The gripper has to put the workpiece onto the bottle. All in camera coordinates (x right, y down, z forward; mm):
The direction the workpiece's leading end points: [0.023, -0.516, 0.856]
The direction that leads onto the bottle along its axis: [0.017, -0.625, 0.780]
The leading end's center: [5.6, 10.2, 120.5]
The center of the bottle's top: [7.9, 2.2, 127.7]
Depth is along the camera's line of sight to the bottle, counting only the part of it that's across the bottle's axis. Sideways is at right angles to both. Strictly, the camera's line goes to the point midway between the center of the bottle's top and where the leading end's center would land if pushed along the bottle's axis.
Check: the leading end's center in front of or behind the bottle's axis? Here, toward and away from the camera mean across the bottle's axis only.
behind

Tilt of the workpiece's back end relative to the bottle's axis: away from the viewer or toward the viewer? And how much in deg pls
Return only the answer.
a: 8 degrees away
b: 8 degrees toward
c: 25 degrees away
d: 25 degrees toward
b

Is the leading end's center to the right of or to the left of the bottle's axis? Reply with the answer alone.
left
